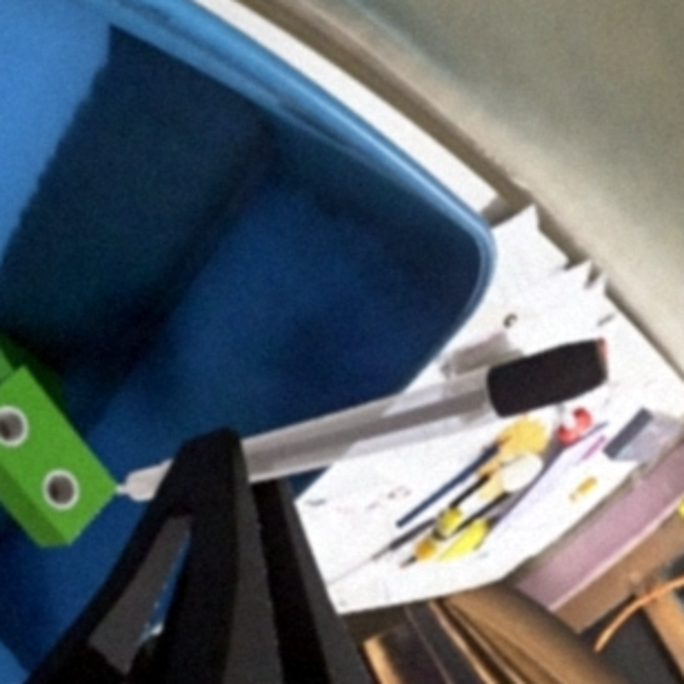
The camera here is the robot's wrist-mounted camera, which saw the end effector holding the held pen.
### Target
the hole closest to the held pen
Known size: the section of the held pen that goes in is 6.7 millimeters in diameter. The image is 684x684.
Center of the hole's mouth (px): (60, 489)
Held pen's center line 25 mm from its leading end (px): (178, 477)
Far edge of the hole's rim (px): (74, 486)
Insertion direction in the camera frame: [-0.65, 0.30, 0.70]
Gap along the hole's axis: 27.6 mm
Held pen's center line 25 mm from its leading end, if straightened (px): (180, 475)
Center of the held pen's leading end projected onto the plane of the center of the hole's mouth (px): (67, 501)
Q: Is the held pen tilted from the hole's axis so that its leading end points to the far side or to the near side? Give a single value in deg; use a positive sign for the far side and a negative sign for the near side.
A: 1
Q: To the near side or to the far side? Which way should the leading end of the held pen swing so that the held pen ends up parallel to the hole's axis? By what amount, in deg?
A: Near side, 1°
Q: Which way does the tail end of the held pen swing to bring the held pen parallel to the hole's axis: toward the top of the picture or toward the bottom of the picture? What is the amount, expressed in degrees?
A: 0°
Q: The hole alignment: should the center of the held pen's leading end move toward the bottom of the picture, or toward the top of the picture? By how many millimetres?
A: Up, 3.9 mm
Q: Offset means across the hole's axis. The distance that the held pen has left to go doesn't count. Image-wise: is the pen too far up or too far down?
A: Too far down
